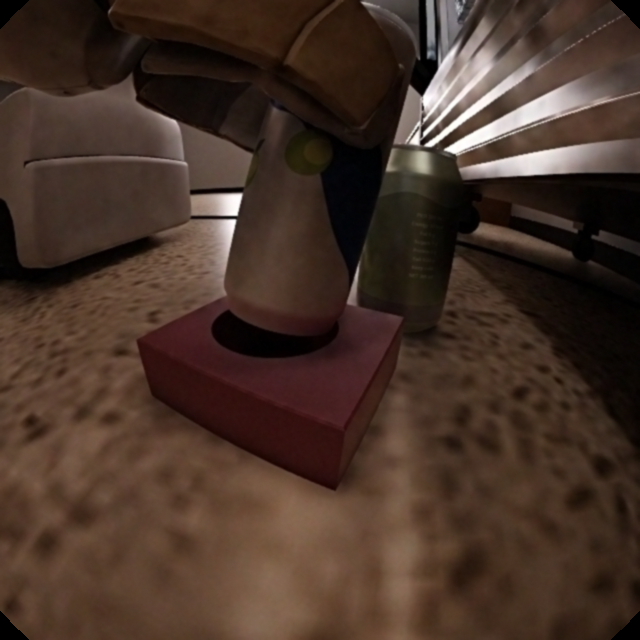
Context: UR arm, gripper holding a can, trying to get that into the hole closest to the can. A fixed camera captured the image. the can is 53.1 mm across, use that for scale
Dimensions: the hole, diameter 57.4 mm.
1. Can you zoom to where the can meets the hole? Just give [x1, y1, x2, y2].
[100, 70, 460, 430]
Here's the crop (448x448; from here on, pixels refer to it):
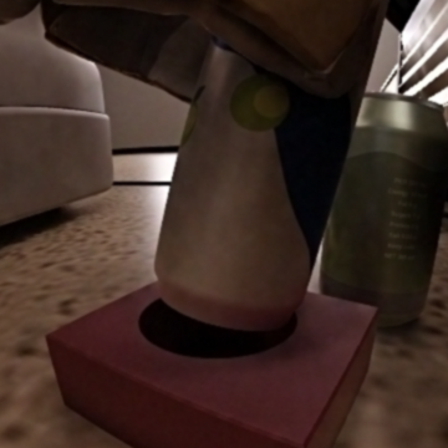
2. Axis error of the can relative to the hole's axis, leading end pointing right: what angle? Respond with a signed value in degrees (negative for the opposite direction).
-13
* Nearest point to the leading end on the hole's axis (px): (217,301)
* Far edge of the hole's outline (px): (218,286)
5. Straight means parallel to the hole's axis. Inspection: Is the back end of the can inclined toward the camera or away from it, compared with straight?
The back end is inclined 4° away from the camera.
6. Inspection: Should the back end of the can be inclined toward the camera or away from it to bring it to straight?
The back end should be inclined 4° toward the camera.
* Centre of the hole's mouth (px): (217,315)
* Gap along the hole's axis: 5.4 mm
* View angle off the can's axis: 71 deg
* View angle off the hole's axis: 64 deg
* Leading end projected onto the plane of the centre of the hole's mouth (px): (224,316)
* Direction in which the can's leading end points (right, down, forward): [-0.26, 0.91, 0.31]
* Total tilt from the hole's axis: 14 deg
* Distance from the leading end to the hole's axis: 2.4 mm
